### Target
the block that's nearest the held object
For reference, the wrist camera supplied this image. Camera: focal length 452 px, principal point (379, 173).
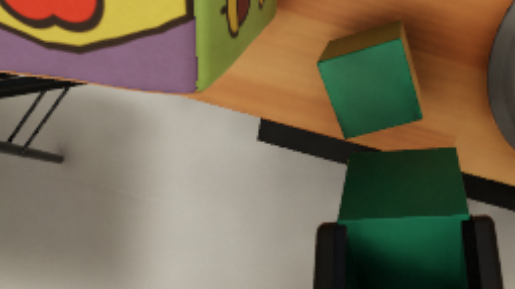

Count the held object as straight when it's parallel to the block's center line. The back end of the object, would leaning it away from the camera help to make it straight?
No

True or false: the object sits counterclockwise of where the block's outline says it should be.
False.

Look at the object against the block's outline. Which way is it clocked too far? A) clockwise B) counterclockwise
A

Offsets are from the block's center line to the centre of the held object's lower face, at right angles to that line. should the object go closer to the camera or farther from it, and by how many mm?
closer to the camera, 16.8 mm

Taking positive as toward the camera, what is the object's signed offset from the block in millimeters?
-16.8 mm

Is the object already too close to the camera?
No

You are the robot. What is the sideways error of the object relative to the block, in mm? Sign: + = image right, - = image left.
+13.2 mm
